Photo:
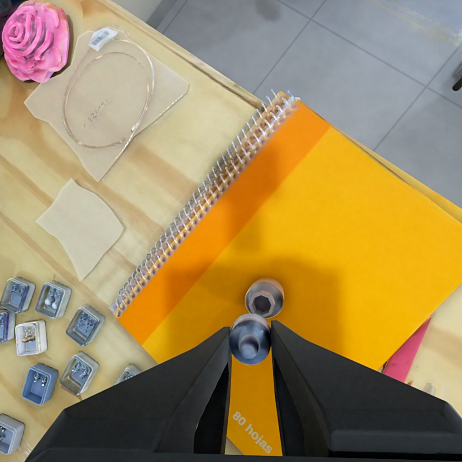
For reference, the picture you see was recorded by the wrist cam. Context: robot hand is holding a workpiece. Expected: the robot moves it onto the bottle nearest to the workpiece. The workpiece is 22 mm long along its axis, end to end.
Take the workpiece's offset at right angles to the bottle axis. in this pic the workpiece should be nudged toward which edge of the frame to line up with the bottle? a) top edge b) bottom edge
a
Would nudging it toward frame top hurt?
No
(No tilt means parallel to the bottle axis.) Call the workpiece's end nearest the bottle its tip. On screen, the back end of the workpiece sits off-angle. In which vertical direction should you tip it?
Down
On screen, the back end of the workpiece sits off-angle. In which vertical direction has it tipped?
Up
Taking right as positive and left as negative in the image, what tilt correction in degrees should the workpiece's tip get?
6°
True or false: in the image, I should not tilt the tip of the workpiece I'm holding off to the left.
True
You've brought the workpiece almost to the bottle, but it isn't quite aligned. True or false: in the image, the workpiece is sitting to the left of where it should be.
True
